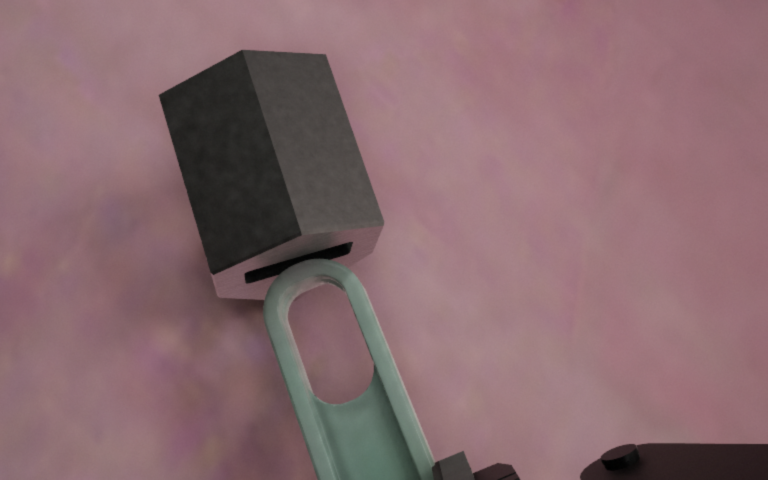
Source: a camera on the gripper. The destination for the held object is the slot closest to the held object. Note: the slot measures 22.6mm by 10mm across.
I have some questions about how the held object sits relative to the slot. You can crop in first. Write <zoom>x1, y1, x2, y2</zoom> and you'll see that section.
<zoom>100, 130, 450, 480</zoom>
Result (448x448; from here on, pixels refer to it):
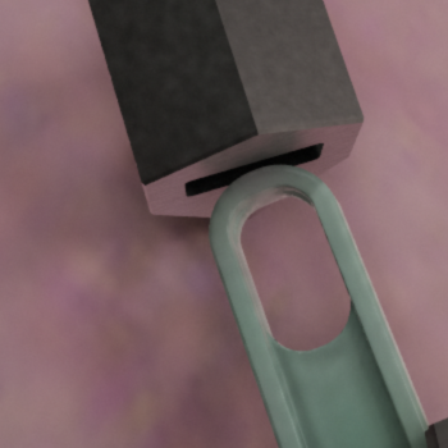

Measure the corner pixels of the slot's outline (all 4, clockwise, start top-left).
(184, 182), (324, 141), (319, 158), (186, 197)

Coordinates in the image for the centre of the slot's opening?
(254, 170)

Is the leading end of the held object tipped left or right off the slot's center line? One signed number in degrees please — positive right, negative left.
-3

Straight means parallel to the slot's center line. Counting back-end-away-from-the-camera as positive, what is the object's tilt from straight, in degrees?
-3 degrees

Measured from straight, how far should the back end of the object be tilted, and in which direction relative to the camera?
3°, away from the camera

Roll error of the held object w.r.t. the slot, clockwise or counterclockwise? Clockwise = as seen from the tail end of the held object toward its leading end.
counterclockwise

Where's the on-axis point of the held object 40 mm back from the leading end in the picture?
(347, 415)

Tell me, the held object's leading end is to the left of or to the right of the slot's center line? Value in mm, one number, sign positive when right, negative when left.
0.2

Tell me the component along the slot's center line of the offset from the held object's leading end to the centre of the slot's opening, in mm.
0.8 mm

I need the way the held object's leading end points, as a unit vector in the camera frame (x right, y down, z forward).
[-0.36, -0.89, 0.28]

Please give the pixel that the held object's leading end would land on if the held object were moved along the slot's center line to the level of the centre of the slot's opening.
(255, 170)

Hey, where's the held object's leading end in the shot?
(257, 175)

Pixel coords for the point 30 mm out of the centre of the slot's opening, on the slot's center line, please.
(312, 351)

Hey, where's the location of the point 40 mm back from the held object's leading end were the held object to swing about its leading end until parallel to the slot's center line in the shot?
(335, 420)

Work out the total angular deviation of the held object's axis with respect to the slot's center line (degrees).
4 deg

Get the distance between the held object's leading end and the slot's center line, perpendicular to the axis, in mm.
0.8 mm
